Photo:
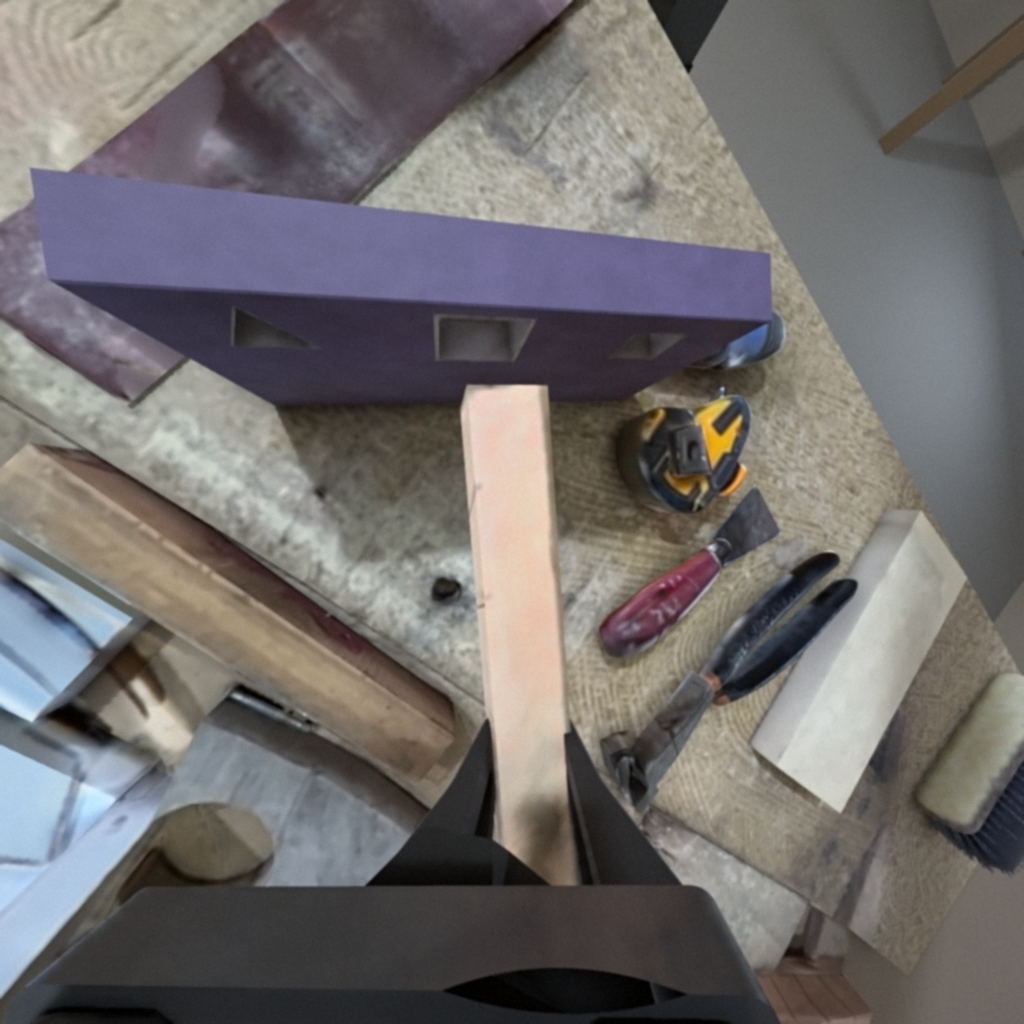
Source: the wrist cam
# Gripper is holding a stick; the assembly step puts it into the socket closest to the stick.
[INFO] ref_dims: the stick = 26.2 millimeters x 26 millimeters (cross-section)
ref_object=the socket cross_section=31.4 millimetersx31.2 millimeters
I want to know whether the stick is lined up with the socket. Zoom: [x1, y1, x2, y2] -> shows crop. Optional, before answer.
[280, 160, 770, 650]
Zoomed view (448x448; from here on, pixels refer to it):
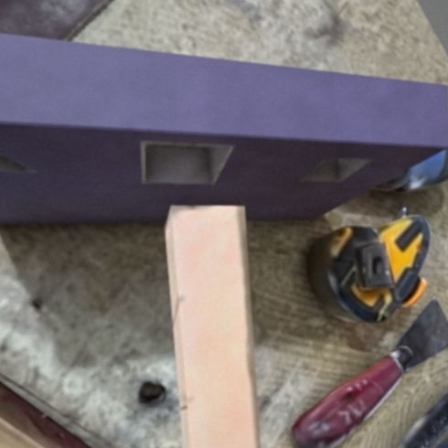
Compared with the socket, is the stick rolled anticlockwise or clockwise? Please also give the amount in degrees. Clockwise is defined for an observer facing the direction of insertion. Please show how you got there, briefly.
Across its leading end, its midline runs from (167, 218) to (233, 218)
Matched to the socket, that would run from (167, 218) to (233, 217)
So it's rolled about 1° clockwise
Answer: Clockwise, 1°
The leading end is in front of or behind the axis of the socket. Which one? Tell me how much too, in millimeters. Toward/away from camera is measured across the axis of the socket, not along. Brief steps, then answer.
Leading end at (201, 218), socket at (183, 166)
Gap along the axis ≈ 24.5 mm
Pushed straight in, it lands at (196, 152)
Its miss has a component of 12.9 px toward the viewer
Scale that way ≈ 1.28 px/mm
Offset = 12.9 / 1.28 = 10.1 mm
Answer: In front, 10.1 mm
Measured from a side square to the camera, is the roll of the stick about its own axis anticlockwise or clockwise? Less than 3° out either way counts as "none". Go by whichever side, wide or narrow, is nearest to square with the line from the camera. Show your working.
Across its leading end, its midline runs from (167, 218) to (233, 218)
Square to the camera, that would run from (167, 220) to (234, 215)
So it's rolled about 13° clockwise
Answer: Clockwise
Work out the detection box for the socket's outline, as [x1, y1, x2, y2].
[144, 143, 229, 183]
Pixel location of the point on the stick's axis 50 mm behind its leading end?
(210, 345)
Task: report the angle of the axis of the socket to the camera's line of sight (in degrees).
65°
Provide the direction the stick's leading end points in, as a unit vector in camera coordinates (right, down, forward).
[-0.08, -1.00, -0.06]
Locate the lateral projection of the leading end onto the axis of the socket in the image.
(188, 226)
